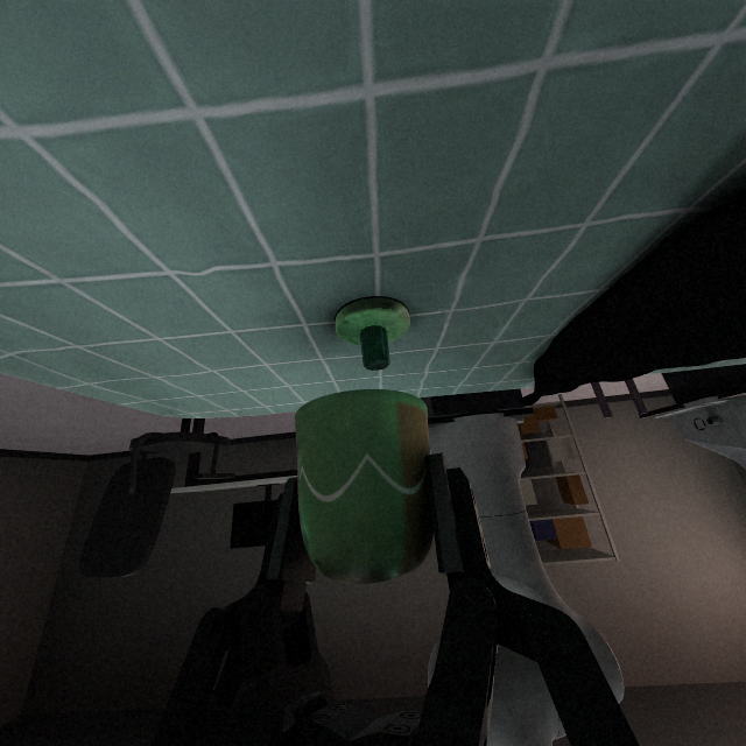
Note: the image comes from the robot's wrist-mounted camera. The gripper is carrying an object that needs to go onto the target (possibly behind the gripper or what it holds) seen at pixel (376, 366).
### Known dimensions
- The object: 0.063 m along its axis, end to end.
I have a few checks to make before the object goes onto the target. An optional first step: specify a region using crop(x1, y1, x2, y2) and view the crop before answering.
crop(270, 270, 510, 510)
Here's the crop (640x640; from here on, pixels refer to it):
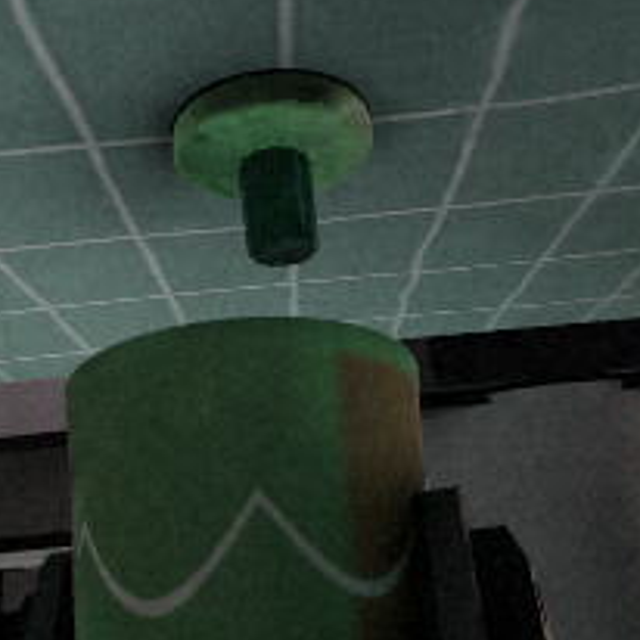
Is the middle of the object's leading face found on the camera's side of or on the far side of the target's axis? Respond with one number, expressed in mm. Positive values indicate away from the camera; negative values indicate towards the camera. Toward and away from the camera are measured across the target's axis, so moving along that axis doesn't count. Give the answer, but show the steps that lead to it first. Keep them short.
Leading end at (243, 384), target at (283, 256)
Gap along the axis ≈ 22.5 mm
Pushed straight on, it lands at (233, 266)
Its miss has a component of 5.3 px away from the camera
Scale that way ≈ 2.04 px/mm
Offset = 5.3 / 2.04 = 2.6 mm
So: 2.6
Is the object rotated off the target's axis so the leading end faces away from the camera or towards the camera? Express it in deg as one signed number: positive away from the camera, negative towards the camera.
6
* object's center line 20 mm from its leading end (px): (251, 501)
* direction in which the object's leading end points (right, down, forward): [-0.09, -0.89, 0.45]
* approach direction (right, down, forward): [-0.09, -0.93, 0.36]
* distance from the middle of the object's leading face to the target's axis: 9.7 mm
